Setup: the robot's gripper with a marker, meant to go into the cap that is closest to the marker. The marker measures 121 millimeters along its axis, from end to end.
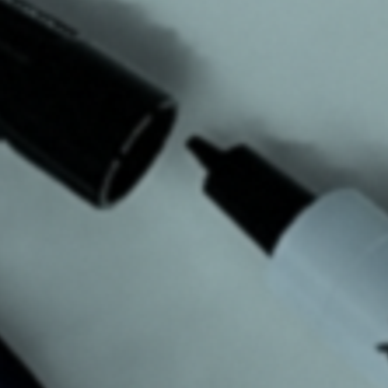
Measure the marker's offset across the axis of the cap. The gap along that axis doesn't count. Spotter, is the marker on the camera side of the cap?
No
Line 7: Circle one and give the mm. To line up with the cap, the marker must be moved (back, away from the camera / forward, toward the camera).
Forward, toward the camera, 4.9 mm
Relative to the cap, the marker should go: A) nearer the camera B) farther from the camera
A
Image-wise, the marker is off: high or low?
High
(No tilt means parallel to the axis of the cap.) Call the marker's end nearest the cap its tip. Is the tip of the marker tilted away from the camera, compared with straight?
Yes
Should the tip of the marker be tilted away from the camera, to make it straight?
No
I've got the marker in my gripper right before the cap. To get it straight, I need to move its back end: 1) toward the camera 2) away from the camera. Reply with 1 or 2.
2
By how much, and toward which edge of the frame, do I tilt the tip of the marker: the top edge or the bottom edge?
5° toward the bottom edge
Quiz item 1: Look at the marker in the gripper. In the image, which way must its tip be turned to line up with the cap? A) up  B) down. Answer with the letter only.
B
